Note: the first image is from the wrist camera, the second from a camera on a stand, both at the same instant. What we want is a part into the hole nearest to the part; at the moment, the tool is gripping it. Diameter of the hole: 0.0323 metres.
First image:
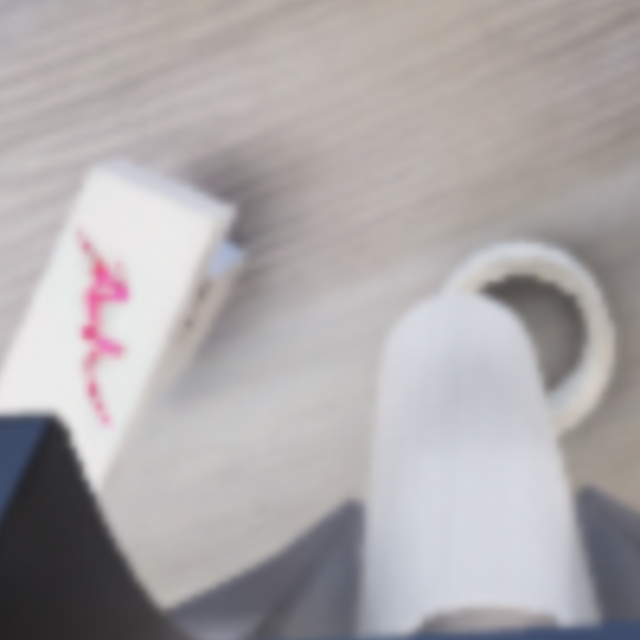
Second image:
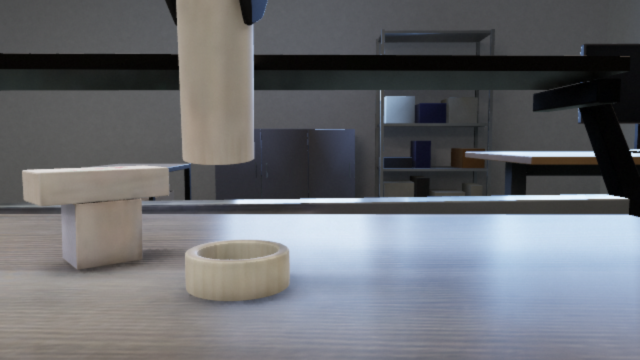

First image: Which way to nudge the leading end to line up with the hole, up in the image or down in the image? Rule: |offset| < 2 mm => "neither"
Down
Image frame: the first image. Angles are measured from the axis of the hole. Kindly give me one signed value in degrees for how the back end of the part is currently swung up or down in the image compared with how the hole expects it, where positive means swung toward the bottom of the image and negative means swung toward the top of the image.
+7°
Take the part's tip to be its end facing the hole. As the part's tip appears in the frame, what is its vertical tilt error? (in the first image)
Tip tilted up
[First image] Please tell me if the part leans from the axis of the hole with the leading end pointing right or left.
Left
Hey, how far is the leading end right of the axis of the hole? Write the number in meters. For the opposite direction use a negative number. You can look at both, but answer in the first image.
-0.013
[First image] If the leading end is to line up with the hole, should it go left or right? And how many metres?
0.013 m right
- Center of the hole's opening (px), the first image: (521, 347)
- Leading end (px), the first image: (458, 368)
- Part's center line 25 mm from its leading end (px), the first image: (463, 432)
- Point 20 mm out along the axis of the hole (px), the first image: (522, 374)
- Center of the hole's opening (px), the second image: (238, 249)
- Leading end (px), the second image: (219, 158)
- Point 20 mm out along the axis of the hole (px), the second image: (237, 201)
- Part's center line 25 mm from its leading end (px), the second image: (217, 99)
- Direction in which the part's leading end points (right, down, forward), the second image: [-0.02, 0.97, 0.22]
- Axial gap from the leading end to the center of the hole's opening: 0.037 m
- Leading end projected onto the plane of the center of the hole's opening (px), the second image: (220, 243)
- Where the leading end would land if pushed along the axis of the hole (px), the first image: (466, 319)
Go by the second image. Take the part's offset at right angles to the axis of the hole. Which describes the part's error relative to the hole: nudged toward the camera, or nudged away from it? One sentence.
It's nudged away from the camera.
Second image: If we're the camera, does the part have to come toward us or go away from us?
toward us
